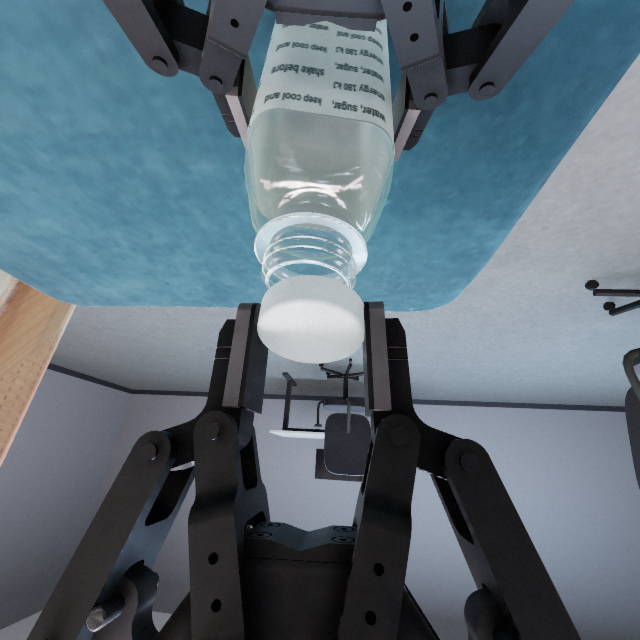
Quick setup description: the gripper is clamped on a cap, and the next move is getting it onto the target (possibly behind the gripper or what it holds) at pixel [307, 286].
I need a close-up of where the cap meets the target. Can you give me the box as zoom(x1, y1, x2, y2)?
zoom(240, 230, 400, 390)
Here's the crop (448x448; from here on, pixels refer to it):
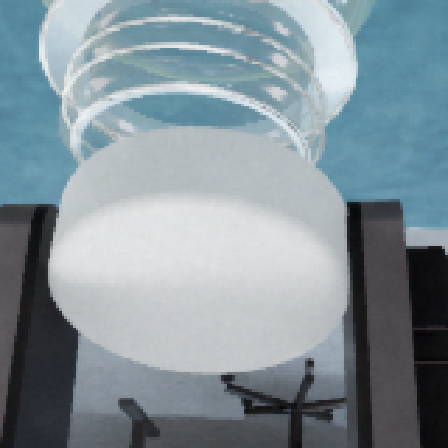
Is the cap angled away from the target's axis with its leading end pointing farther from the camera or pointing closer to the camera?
farther
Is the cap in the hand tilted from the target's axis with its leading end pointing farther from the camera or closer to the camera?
farther
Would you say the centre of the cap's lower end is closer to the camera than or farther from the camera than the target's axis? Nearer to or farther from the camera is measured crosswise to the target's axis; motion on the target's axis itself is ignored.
farther
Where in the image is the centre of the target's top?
[190, 158]
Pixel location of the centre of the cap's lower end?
[204, 230]
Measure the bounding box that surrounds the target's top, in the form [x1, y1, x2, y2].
[70, 86, 311, 214]
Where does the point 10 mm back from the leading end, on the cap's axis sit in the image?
[198, 290]
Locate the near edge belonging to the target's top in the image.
[194, 85]
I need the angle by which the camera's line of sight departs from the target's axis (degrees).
59.0
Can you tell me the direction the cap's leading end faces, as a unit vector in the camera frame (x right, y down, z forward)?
[0.05, -0.79, 0.62]
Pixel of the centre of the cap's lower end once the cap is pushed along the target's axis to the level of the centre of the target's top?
[207, 181]
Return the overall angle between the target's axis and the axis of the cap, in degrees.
13.3
